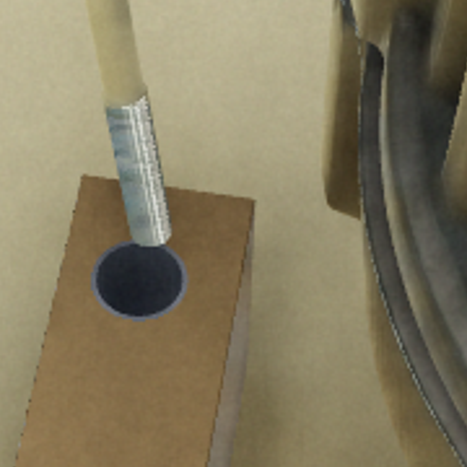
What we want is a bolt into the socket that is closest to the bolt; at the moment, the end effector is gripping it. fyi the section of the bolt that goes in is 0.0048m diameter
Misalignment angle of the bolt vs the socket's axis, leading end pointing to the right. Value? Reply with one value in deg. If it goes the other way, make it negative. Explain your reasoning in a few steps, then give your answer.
Leading end at [152, 233]
30 mm back along its center line: [117, 54]
If it were straight, that would be at [148, 75]
The difference has a component of 30.4 px to the left
At about 9.86 px/mm, that's 30.4 / 9.86 = 3.1 mm
Its tail end leans asin(3.1 / 30) = 6° that way, so its leading end points to the right
Final answer: 6
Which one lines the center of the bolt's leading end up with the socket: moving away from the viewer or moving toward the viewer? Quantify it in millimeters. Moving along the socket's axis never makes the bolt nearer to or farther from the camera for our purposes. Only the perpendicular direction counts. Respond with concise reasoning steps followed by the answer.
Leading end at [152, 233], socket at [139, 279]
Gap along the axis ≈ 1.4 mm
Pushed straight in, it lands at [152, 240]
Its miss has a component of 38.6 px away from the viewer
Scale that way ≈ 7.42 px/mm
Offset = 38.6 / 7.42 = 5.2 mm
Final answer: toward, 5.2 mm
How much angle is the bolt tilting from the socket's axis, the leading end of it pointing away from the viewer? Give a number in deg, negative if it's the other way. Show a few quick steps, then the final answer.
If it were straight, the bolt would be seen about 33° from end-on
It's seen about 39° from end-on
Its tail end leans 39 - 33 = 6° away from the viewer, so its leading end points toward the viewer
Final answer: -6
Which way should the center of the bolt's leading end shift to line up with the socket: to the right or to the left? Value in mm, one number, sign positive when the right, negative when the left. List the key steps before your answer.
Leading end at [152, 233], socket at [139, 279]
Gap along the axis ≈ 1.4 mm
Pushed straight in, it lands at [152, 240]
Its miss has a component of 13.9 px to the right
Scale that way ≈ 8.85 px/mm
Offset = 13.9 / 8.85 = 1.6 mm
Final answer: -1.6
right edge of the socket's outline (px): [183, 278]
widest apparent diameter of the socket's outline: 87 px
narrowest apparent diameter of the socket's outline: 73 px
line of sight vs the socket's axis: 32°
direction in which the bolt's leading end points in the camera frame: [0.00, 0.59, 0.81]
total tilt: 8°
